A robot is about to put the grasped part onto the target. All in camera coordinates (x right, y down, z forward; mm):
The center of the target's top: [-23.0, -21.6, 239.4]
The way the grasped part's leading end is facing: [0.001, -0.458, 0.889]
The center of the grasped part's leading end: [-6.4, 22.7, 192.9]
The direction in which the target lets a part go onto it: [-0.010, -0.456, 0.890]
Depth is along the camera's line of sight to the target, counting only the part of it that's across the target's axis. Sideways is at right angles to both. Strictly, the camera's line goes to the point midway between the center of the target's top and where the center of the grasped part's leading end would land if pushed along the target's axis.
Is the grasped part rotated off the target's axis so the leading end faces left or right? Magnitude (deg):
1 degree right
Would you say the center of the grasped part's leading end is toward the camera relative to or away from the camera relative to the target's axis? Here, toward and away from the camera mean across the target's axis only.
Away
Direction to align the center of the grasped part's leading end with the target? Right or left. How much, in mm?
18.3 mm left
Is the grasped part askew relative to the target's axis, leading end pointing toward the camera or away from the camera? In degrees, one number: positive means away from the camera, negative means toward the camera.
0
